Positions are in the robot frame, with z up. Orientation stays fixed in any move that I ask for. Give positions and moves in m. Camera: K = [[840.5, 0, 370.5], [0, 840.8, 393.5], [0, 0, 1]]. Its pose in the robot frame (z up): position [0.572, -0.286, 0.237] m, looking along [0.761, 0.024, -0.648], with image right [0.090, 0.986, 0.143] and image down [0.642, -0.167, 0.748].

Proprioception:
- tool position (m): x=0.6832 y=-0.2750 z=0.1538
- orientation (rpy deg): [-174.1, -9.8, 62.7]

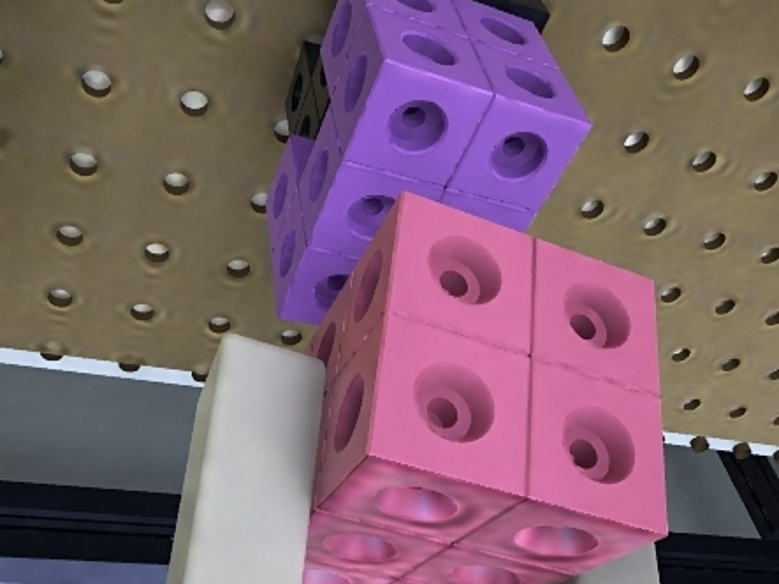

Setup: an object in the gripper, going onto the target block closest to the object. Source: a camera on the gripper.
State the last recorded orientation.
[-174.1, -9.8, 62.7]
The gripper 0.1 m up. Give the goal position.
x=0.6832 y=-0.2750 z=0.2538
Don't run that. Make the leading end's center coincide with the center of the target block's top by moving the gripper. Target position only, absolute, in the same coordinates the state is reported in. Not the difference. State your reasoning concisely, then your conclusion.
Now at x=0.6832 y=-0.2750 z=0.1538
Move by x=-0.0001 y=0.0017 z=-0.0288
x: 0.6832 - 0.0001 = 0.6831
y: -0.2750 + 0.0017 = -0.2733
z: 0.1538 - 0.0288 = 0.1250
Answer: x=0.6831 y=-0.2733 z=0.1250
